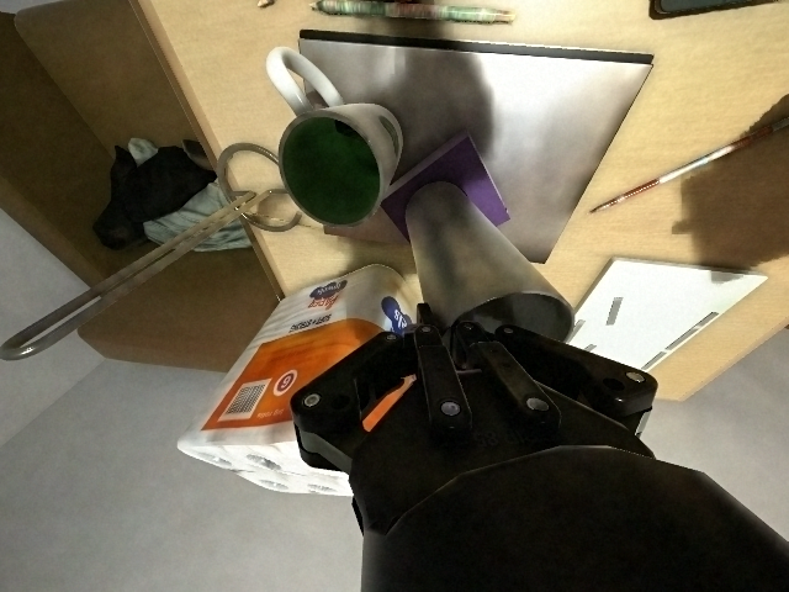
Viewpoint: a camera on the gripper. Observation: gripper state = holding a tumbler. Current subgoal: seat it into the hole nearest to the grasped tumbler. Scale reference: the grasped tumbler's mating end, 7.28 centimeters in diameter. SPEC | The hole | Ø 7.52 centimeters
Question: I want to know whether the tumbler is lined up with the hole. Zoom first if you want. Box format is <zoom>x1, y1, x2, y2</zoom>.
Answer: <zoom>300, 170, 550, 420</zoom>
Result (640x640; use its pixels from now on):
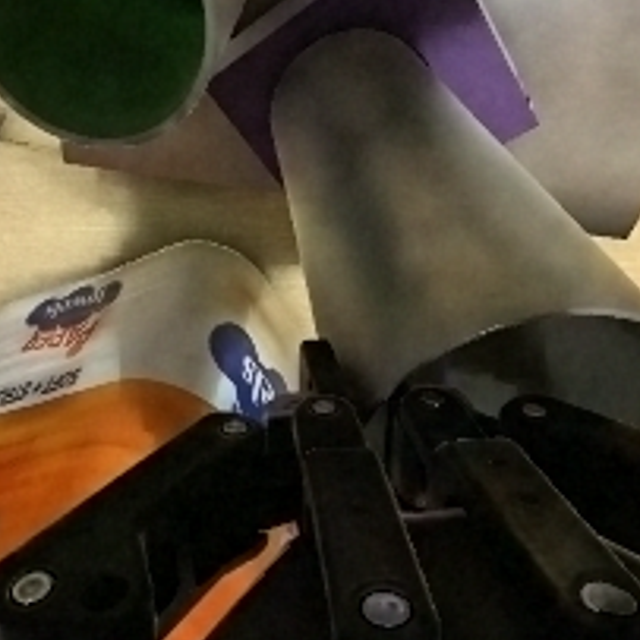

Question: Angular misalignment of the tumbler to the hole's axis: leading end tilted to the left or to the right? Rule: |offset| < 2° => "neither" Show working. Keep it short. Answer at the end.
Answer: Leading end at (349, 111)
50 mm back along its center line: (374, 161)
If it were straight, that would be at (344, 163)
The difference has a component of 30.6 px to the right
At about 2.56 px/mm, that's 30.6 / 2.56 = 12.0 mm
Its back end leans asin(12.0 / 50) = 14° that way, so its leading end points to the left
=> Left

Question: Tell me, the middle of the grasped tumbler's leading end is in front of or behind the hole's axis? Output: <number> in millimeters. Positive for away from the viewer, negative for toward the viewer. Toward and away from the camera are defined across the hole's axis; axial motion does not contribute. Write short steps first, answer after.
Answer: Leading end at (349, 111), hole at (355, 111)
Gap along the axis ≈ 10.5 mm
Pushed straight in, it lands at (350, 101)
Its miss has a component of 10.0 px toward the viewer
Scale that way ≈ 2.08 px/mm
Offset = 10.0 / 2.08 = 4.8 mm
=> -4.8
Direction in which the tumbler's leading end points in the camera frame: [-0.08, -0.64, 0.76]
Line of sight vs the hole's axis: 24°
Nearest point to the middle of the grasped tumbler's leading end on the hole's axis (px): (354, 121)
